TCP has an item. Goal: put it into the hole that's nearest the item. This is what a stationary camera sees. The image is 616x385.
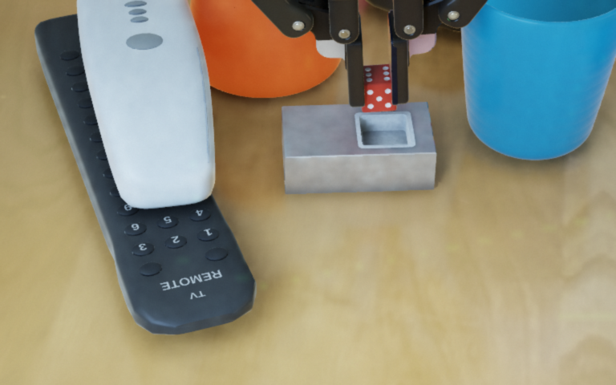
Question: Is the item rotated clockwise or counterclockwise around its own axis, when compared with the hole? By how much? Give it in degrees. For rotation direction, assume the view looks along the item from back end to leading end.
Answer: 0°
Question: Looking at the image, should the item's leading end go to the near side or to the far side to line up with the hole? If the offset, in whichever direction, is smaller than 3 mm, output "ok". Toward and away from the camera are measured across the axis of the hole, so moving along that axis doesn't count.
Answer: Near side
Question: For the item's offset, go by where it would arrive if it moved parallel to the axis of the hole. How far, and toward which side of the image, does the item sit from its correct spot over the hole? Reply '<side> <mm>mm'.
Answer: left 3.5mm
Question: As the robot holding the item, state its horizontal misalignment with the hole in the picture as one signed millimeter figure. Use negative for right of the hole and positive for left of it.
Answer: +3.5 mm
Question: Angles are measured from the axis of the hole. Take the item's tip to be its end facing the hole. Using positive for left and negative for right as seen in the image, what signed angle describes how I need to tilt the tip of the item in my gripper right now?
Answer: 3°
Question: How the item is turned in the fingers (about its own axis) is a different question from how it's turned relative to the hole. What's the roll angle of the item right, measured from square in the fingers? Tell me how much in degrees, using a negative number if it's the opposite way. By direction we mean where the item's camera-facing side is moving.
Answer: +2
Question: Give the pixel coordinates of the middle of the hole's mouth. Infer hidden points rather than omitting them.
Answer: (384, 129)
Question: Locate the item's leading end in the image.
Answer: (378, 102)
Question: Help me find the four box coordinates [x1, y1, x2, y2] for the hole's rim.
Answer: [358, 113, 411, 145]
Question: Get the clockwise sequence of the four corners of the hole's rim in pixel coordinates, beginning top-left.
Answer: (358, 115), (406, 113), (411, 144), (362, 145)
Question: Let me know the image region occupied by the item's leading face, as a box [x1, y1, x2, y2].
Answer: [359, 90, 397, 114]
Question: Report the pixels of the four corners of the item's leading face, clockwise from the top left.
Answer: (359, 92), (393, 90), (397, 111), (361, 114)
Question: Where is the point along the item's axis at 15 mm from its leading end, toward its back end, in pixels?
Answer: (377, 74)
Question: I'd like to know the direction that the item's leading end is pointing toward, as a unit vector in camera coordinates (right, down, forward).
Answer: [0.05, 0.76, 0.65]
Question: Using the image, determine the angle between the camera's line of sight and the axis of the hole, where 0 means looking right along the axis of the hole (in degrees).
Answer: 51°
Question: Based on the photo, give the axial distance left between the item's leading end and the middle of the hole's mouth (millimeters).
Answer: 10.1 mm
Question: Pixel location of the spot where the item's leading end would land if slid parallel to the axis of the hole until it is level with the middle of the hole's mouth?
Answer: (377, 120)
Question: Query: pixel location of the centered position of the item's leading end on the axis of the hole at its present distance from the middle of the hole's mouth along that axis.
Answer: (385, 111)
